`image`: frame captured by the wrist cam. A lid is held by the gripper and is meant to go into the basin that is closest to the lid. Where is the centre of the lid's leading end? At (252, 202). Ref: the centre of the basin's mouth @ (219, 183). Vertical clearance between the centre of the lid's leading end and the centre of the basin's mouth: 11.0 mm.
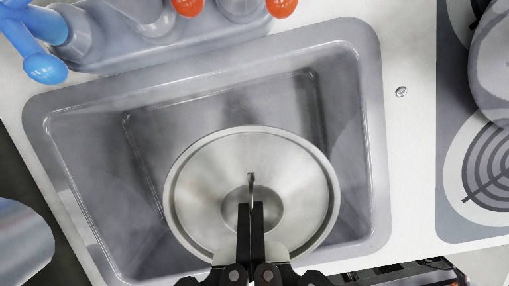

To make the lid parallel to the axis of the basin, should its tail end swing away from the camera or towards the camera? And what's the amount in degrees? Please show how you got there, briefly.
If it were straight, the lid would be seen about 32° from end-on
It's seen about 38° from end-on
Its tail end leans 38 - 32 = 6° away from the camera, so its leading end points towards the camera
Answer: towards, 6°
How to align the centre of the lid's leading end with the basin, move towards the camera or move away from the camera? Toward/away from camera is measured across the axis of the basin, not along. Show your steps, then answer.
Leading end at (252, 202), basin at (219, 183)
Gap along the axis ≈ 11.0 mm
Pushed straight in, it lands at (252, 194)
Its miss has a component of 5.9 px away from the camera
Scale that way ≈ 1.16 px/mm
Offset = 5.9 / 1.16 = 5.1 mm
Answer: towards
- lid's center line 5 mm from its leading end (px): (252, 207)
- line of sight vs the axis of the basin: 28°
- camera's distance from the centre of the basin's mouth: 15.4 cm
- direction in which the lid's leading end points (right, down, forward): [-0.02, -0.35, 0.94]
